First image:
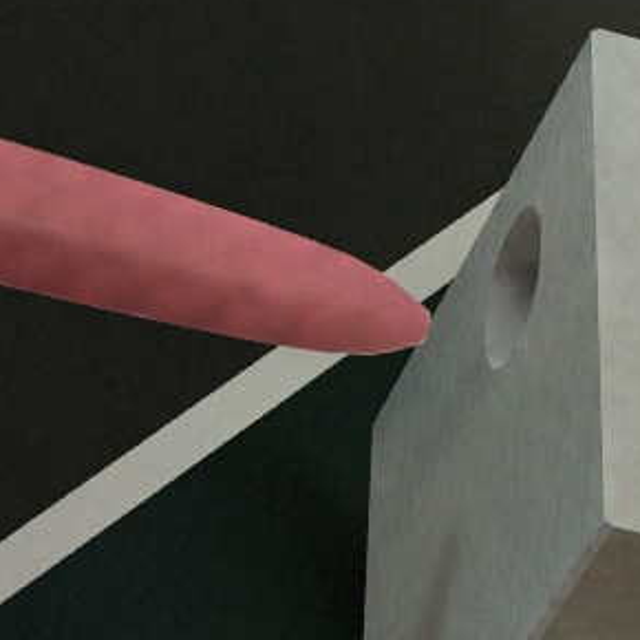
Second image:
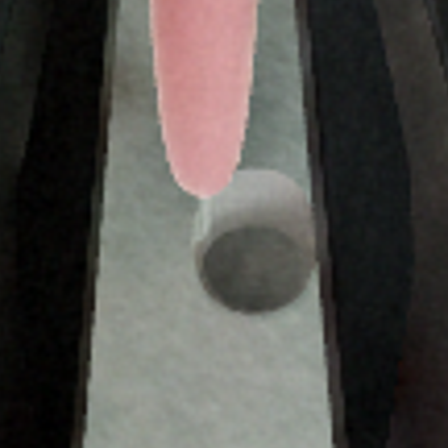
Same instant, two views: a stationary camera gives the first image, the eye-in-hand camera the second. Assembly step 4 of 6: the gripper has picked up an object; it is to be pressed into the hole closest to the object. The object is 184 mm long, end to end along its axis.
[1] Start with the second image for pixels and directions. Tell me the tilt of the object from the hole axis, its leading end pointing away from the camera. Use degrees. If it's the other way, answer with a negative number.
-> +1.2
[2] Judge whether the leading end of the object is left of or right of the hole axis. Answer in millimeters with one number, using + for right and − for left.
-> -6
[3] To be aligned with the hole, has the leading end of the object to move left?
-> no
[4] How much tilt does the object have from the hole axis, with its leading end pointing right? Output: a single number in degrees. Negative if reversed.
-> -0.6
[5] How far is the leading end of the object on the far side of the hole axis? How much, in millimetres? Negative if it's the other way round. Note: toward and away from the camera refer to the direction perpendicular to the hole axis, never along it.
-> +1
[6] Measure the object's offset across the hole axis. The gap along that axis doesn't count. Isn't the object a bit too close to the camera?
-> No
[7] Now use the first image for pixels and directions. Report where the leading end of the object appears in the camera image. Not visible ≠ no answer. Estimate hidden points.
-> (425,327)
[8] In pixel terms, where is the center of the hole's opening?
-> (512,286)
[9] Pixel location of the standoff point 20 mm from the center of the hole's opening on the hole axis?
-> (290,230)
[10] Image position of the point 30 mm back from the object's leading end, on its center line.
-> (80,234)
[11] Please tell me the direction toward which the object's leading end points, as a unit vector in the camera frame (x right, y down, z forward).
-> [0.92, 0.28, 0.29]
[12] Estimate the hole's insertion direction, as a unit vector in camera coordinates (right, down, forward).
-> [0.92, 0.26, 0.28]
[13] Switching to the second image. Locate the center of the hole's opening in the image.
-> (254,238)
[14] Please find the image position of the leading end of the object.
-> (203,184)
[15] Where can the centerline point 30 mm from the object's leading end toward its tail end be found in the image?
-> (203,16)
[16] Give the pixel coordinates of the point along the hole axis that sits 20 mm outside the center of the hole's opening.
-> (255,128)
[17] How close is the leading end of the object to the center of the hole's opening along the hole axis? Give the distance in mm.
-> 7 mm
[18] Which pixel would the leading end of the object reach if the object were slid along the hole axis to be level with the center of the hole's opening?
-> (204,223)
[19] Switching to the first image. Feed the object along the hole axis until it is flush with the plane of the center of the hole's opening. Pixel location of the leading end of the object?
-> (507,347)
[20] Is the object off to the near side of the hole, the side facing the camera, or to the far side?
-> near
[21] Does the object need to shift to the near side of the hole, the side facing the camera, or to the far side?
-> far
